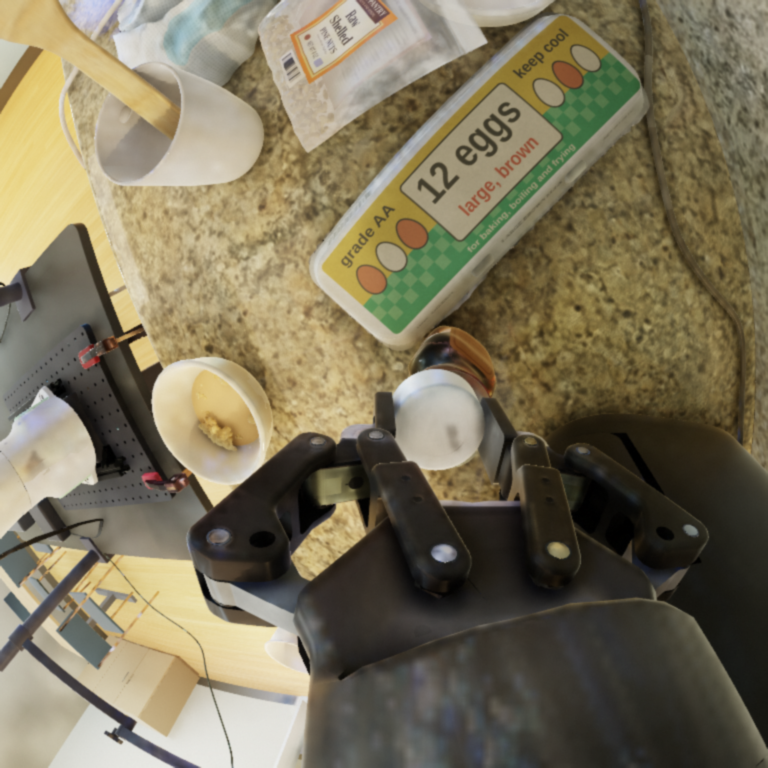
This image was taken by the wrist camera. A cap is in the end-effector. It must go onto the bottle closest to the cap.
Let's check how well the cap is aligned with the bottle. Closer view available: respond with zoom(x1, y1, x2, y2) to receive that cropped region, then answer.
zoom(330, 230, 600, 500)
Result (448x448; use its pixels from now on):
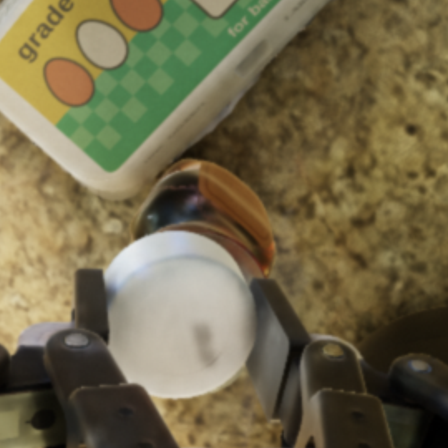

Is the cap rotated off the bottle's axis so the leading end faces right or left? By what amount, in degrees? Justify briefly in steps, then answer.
Leading end at [172, 303]
10 mm back along its center line: [176, 317]
If it were straight, that would be at [169, 320]
The difference has a component of 7.0 px right
At about 3.86 px/mm, that's 7.0 / 3.86 = 1.8 mm
Its back end leans asin(1.8 / 10) = 10° that way, so its leading end points left
=> 10° left

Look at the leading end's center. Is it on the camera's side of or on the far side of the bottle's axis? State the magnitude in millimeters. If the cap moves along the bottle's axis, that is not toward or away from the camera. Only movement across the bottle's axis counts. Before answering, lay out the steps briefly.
Leading end at [172, 303], bottle at [192, 349]
Gap along the axis ≈ 15.7 mm
Pushed straight on, it lands at [176, 279]
Its miss has a component of 67.3 px towards the camera
Scale that way ≈ 2.93 px/mm
Offset = 67.3 / 2.93 = 23.0 mm
=> 23.0 mm to the camera's side

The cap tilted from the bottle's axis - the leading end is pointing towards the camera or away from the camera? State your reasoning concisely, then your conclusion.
Leading end at [172, 303]
10 mm back along its center line: [176, 317]
If it were straight, that would be at [169, 320]
The difference has a component of 4.0 px towards the camera
At about 3.39 px/mm, that's 4.0 / 3.39 = 1.2 mm
Its back end leans asin(1.2 / 10) = 7° that way, so its leading end points away from the camera
=> away
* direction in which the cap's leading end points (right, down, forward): [0.00, -0.29, 0.96]
